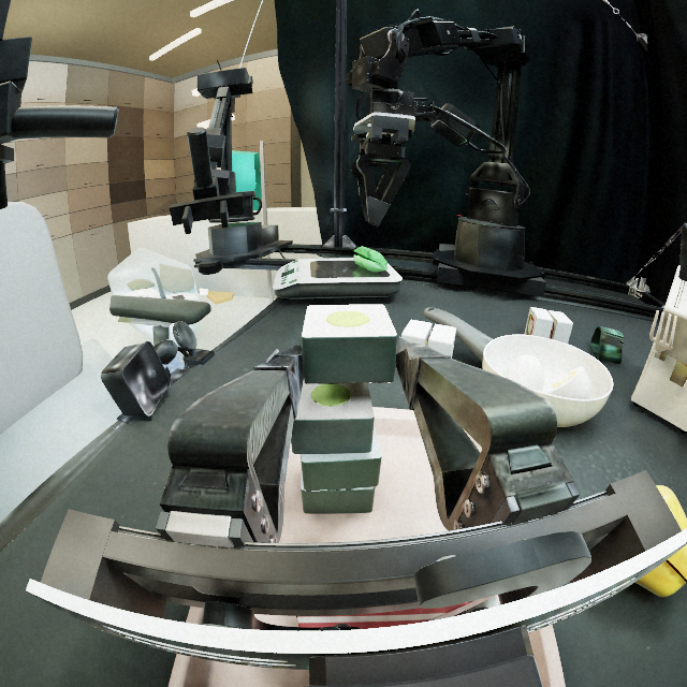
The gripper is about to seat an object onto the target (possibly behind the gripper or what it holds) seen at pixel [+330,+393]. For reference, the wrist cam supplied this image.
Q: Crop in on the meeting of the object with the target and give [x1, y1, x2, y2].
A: [280, 280, 470, 470]
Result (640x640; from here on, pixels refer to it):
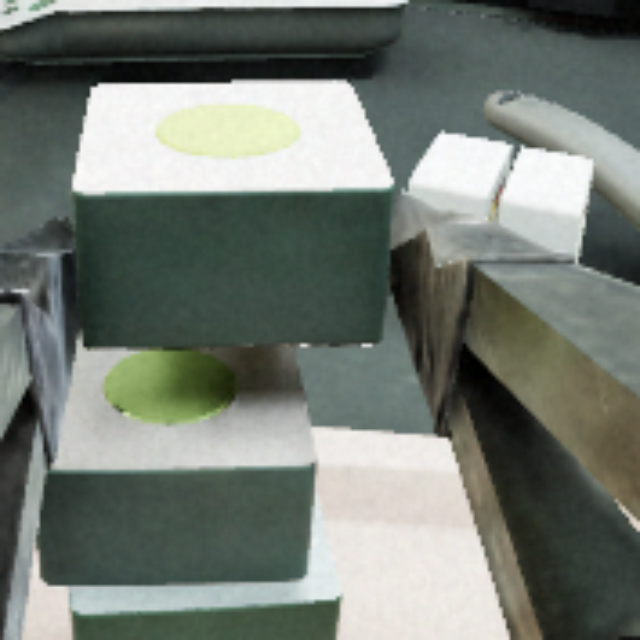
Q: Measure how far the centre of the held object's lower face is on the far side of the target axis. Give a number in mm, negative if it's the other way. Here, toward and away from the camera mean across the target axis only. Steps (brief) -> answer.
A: Leading end at [227, 277], target at [170, 382]
Gap along the axis ≈ 14.6 mm
Pushed straight on, it lands at [225, 368]
Its miss has a component of 14.0 px away from the camera
Scale that way ≈ 4.04 px/mm
Offset = 14.0 / 4.04 = 3.5 mm
Answer: 3.5
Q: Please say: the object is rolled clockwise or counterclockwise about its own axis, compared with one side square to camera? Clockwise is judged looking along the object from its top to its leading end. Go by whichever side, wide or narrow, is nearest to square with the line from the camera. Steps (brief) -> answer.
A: Across its leading end, its midline runs from [89, 279] to [363, 274]
Square to the camera, that would run from [90, 277] to [363, 277]
So it's rolled about 3° counterclockwise
Answer: counterclockwise
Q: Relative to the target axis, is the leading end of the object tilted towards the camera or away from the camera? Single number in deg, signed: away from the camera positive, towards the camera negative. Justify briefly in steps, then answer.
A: Leading end at [227, 277]
20 mm back along its center line: [227, 138]
If it were straight, that would be at [229, 138]
The difference has a component of 0.7 px away from the camera
At about 3.02 px/mm, that's 0.7 / 3.02 = 0.2 mm
Its top leans asin(0.2 / 20) = 1° that way, so its leading end points towards the camera
Answer: -1
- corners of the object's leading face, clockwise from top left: [97, 219], [344, 215], [385, 347], [80, 354]
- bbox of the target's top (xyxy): [23, 310, 321, 468]
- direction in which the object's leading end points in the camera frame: [0.00, 0.90, 0.43]
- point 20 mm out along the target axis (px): [169, 254]
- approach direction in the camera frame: [-0.01, 0.90, 0.44]
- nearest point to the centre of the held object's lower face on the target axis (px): [169, 290]
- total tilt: 1 deg
